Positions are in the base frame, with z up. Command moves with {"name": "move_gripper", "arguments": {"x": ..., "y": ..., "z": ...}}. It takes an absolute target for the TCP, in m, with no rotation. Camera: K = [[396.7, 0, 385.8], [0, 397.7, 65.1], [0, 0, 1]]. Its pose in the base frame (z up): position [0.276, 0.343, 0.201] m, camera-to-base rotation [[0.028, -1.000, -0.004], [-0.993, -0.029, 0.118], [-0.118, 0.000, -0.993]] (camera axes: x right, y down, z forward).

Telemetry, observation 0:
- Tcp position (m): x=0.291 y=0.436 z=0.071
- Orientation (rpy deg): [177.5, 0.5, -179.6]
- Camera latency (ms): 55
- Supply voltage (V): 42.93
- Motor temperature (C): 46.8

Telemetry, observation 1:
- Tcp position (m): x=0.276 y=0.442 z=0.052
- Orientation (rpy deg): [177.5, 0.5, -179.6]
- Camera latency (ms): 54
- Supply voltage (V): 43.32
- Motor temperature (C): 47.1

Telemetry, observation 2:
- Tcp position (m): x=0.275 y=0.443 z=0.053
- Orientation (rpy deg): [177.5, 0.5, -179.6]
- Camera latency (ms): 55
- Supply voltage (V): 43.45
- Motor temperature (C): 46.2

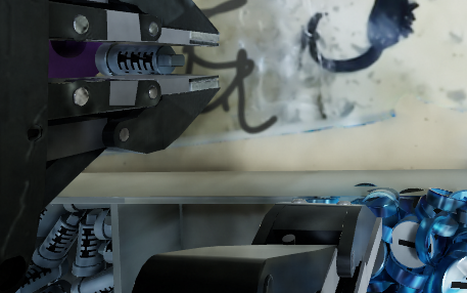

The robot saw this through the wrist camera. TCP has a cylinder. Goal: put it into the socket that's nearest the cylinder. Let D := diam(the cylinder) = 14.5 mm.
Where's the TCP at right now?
x=0.275 y=0.443 z=0.053
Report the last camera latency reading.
55 ms
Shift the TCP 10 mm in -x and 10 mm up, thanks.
{"name": "move_gripper", "arguments": {"x": 0.265, "y": 0.443, "z": 0.063}}
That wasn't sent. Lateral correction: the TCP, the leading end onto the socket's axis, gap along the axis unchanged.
{"name": "move_gripper", "arguments": {"x": 0.283, "y": 0.443, "z": 0.049}}
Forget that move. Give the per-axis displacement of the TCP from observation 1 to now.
x=-0.001 y=0.001 z=0.001
